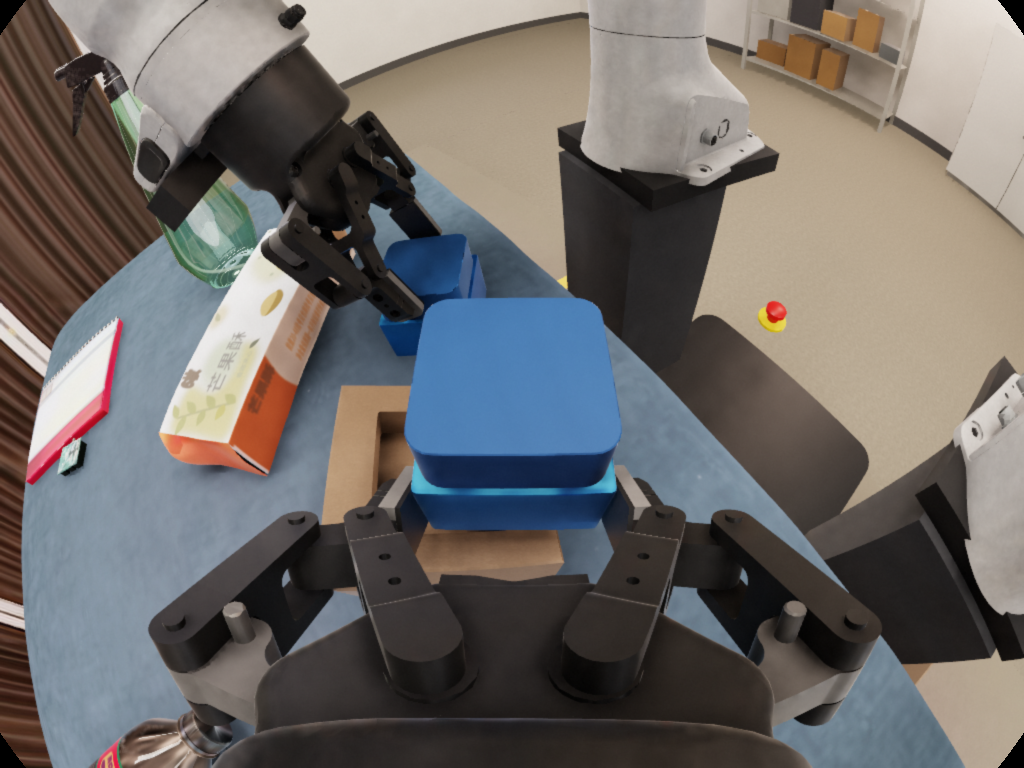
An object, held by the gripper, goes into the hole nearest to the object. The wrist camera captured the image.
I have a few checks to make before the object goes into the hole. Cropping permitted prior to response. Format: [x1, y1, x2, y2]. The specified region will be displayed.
[260, 190, 740, 670]
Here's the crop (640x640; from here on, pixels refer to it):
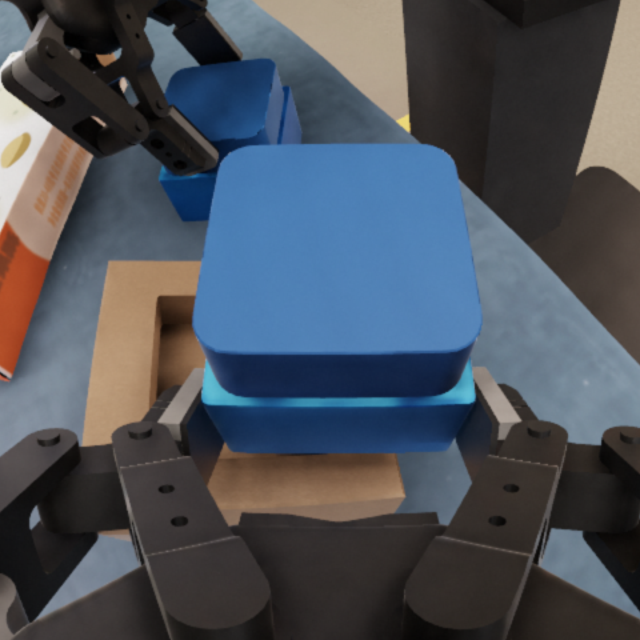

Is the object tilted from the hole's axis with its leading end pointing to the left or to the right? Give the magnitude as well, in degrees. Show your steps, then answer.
Leading end at (338, 354)
50 mm back along its center line: (337, 258)
If it were straight, that would be at (369, 234)
The difference has a component of 30.3 px to the left
At about 4.18 px/mm, that's 30.3 / 4.18 = 7.2 mm
Its tail end leans asin(7.2 / 50) = 8° that way, so its leading end points to the right
So: right, 8°

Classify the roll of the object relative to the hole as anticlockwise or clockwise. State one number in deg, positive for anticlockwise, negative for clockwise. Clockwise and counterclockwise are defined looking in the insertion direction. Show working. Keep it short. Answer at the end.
Across its leading end, its midline runs from (237, 354) to (441, 353)
Matched to the hole, that would run from (236, 366) to (438, 341)
So it's rolled about 8° clockwise
So: -8

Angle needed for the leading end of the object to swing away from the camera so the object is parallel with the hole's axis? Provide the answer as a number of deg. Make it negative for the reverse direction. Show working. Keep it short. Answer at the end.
Leading end at (338, 354)
50 mm back along its center line: (337, 258)
If it were straight, that would be at (369, 234)
The difference has a component of 24.3 px nearer to the camera
At about 2.85 px/mm, that's 24.3 / 2.85 = 8.5 mm
Its tail end leans asin(8.5 / 50) = 10° that way, so its leading end points further from the camera
So: -10

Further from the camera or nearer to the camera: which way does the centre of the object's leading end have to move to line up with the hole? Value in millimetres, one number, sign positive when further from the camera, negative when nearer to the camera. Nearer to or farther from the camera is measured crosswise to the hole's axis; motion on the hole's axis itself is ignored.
3.1

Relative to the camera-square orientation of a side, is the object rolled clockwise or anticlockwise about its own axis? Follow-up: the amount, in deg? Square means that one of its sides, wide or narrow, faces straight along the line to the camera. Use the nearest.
clockwise, 1°

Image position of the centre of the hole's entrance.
(248, 368)

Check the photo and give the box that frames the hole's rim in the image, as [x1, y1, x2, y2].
[146, 294, 359, 458]

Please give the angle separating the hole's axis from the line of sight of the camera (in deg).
34°

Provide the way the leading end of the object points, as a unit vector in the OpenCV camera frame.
[0.01, 0.59, 0.81]

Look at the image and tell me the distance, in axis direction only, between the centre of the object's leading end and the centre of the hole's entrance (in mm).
20.2 mm

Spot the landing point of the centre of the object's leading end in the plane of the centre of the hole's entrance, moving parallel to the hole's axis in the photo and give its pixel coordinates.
(329, 389)

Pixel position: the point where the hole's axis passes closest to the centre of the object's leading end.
(249, 332)
